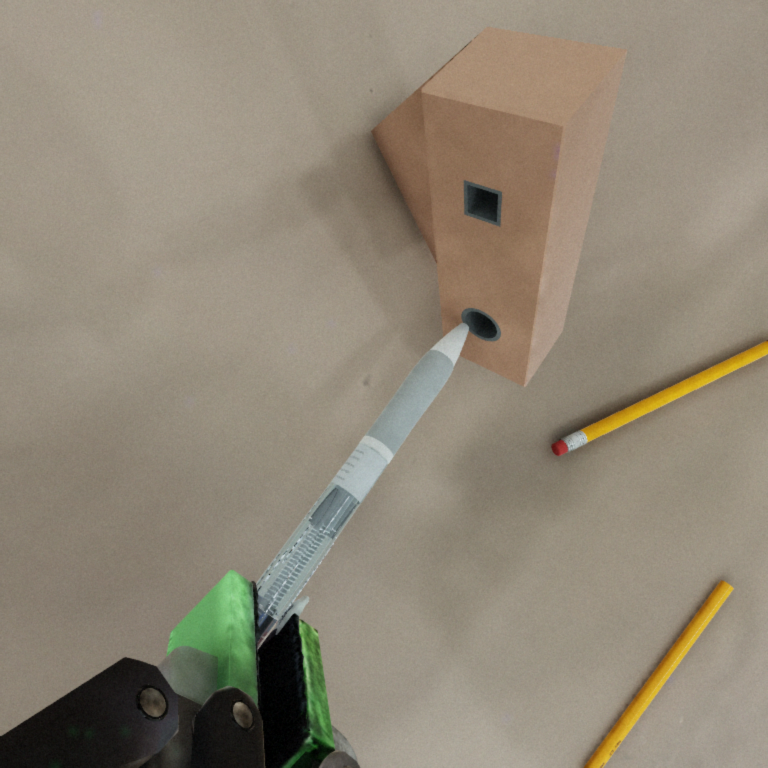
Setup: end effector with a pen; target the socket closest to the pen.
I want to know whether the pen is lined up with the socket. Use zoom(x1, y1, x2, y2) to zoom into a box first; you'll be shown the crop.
zoom(400, 280, 530, 410)
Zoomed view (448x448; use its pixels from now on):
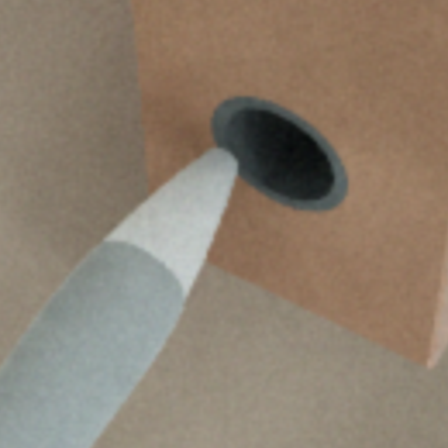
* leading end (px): (223, 158)
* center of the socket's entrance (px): (278, 155)
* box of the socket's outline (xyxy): [224, 108, 334, 200]
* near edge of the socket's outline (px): (300, 127)
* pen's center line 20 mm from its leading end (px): (115, 311)
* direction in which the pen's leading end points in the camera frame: [0.56, -0.74, 0.37]

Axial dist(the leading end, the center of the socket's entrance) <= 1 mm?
yes
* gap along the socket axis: 0 mm
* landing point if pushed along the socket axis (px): (225, 157)

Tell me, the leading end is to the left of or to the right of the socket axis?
left

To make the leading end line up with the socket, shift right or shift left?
right

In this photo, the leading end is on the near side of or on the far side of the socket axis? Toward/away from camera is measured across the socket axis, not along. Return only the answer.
far side

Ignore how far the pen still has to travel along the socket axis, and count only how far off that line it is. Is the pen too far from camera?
Yes
